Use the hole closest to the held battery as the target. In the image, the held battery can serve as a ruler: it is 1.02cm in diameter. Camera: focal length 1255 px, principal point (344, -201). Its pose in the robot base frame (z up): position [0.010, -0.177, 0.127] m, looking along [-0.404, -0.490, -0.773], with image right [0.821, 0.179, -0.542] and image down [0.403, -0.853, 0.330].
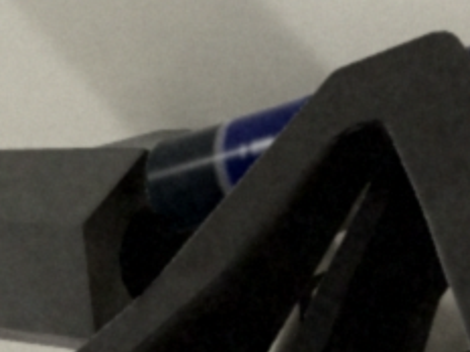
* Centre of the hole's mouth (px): (159, 254)
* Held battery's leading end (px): (165, 187)
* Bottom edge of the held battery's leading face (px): (170, 235)
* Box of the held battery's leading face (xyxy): [136, 142, 193, 234]
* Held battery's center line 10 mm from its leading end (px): (237, 166)
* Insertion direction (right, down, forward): [-0.77, 0.18, 0.62]
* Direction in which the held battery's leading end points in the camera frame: [-0.85, 0.35, 0.39]
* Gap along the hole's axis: 3.2 mm
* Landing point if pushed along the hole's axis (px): (146, 187)
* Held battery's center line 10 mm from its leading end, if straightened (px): (228, 188)
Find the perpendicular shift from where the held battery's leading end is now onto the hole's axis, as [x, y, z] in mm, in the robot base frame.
[4.4, -6.0, 2.0]
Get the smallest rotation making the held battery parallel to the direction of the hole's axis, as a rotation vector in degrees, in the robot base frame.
[9, -13, -6]
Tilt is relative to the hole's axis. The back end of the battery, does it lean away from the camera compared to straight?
Yes
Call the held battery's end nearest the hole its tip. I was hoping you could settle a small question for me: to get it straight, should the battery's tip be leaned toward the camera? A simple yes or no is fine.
No
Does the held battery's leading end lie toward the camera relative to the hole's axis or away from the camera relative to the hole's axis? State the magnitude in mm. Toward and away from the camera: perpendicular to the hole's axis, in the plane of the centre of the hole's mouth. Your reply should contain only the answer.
Toward, 2.7 mm
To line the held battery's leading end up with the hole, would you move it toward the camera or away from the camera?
Away
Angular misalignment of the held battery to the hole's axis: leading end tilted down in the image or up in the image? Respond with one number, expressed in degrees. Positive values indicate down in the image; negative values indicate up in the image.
14
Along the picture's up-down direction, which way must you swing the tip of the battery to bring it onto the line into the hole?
Upward
